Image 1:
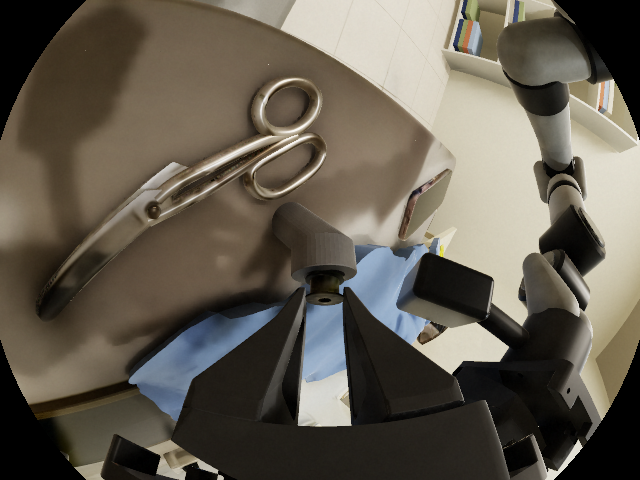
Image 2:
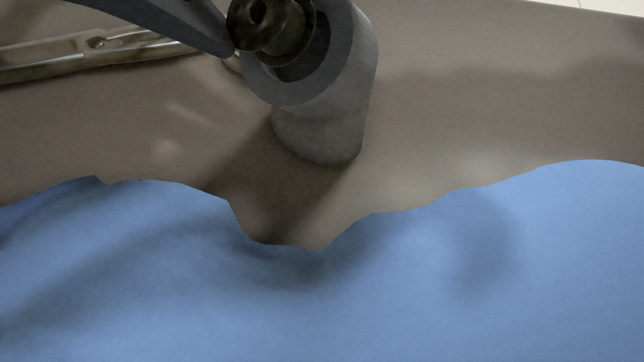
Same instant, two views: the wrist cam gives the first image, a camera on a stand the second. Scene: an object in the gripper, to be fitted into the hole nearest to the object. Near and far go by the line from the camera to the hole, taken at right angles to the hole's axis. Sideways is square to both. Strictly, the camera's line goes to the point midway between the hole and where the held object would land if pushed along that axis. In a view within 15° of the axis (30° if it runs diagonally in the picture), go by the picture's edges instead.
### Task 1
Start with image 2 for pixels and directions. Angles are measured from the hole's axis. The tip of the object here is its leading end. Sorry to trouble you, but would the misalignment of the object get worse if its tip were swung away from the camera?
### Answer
No
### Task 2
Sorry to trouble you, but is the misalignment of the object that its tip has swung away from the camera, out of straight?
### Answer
No
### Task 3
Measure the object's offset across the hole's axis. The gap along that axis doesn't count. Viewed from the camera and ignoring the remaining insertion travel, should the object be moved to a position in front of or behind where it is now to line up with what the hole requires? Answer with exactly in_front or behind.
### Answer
in_front
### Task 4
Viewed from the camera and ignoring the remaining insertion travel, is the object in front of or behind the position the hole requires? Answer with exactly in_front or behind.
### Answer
behind
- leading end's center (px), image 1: [324, 279]
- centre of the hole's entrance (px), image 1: [324, 276]
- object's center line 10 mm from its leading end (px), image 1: [324, 297]
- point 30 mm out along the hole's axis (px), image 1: [327, 331]
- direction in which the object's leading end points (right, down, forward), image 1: [0.01, -0.84, 0.55]
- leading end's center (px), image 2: [284, 30]
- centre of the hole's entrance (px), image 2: [293, 41]
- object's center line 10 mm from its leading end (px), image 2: [260, 13]
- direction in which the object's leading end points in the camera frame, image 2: [0.54, 0.16, 0.82]
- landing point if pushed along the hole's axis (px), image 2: [289, 33]
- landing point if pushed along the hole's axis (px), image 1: [324, 274]
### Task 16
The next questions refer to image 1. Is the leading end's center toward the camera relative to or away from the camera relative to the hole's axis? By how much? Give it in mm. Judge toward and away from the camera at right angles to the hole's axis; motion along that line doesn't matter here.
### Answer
toward, 2.6 mm
